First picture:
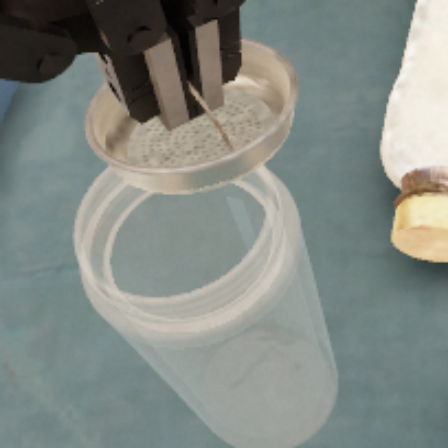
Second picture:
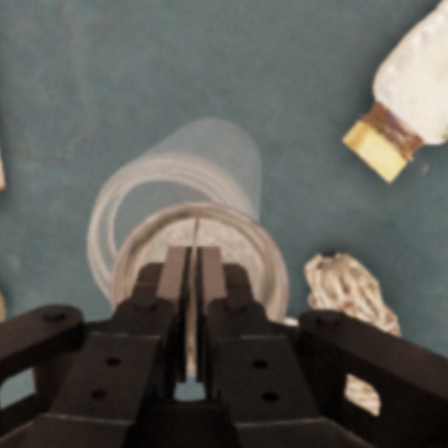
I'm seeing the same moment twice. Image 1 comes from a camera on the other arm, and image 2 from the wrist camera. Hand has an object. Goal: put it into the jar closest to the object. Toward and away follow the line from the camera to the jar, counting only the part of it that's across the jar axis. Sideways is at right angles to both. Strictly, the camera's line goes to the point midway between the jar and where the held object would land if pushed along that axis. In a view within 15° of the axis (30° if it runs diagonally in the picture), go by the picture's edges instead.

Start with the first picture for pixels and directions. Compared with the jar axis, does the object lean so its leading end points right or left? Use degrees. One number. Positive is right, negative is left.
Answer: -5

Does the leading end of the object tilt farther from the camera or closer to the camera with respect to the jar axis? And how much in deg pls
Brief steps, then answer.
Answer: If it were straight, the object would be seen about 35° from end-on
It's seen about 45° from end-on
Its rear end leans 45 - 35 = 10° farther from the camera, so its leading end points closer to the camera
Answer: 10° closer

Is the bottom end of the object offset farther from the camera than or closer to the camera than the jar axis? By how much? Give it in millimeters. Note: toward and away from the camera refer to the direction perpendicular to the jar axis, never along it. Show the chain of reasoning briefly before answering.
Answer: The first picture: leading end at [200, 137], jar at [171, 214]
The second picture: leading end at [199, 281], jar at [163, 253]
Let g be the gap along the axis, d the offset away from the first picture's camera, and s the offset to the right in the first picture
s ≈ 15.7 mm
In the first picture it looks 15.5 mm out along the axis: 0.52 g + 0.85 d - 0.05 s = 15.5
In the second picture it looks 2.2 mm out along the axis: 0.36 g - 0.88 d - 0.32 s = 2.2
Solving: g = 26.8 mm, d = 2.8 mm
Answer: 2.8 mm farther
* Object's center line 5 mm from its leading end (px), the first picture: [197, 124]
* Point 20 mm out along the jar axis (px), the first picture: [153, 182]
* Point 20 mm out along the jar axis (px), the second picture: [153, 272]
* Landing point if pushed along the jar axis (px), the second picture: [207, 254]
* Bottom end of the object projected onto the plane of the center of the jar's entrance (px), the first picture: [220, 183]
